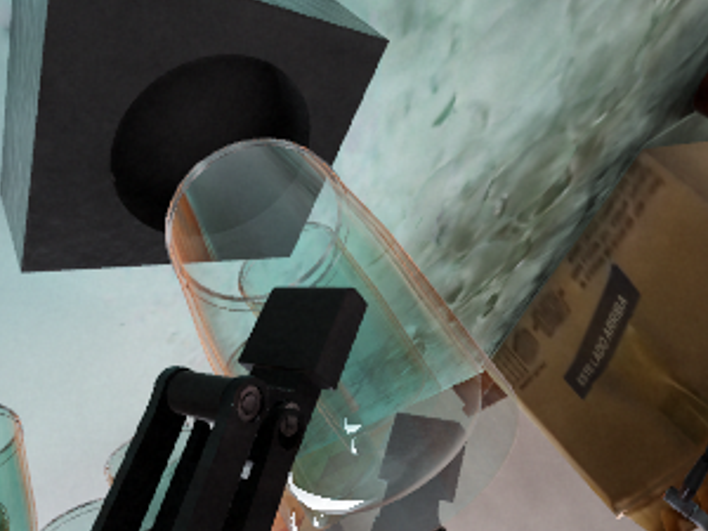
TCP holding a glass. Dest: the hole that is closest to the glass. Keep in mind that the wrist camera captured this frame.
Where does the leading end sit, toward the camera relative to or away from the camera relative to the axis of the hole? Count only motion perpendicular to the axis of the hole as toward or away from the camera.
Away

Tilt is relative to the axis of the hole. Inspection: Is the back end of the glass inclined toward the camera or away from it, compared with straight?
The back end is inclined 17° toward the camera.

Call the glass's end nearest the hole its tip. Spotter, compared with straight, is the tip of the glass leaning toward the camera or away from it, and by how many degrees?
Away from the camera, 17°

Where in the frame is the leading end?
[258, 225]

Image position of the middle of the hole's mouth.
[219, 155]

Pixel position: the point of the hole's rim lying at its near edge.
[163, 74]

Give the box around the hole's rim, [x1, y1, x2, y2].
[110, 54, 309, 236]

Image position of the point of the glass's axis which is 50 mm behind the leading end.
[307, 304]

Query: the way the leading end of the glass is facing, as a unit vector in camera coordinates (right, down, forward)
[-0.39, -0.50, 0.77]

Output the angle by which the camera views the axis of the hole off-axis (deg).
40°

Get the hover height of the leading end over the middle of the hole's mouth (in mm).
11.2 mm

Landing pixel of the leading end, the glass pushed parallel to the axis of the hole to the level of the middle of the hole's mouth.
[245, 206]

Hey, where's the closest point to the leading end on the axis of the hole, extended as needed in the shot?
[233, 175]
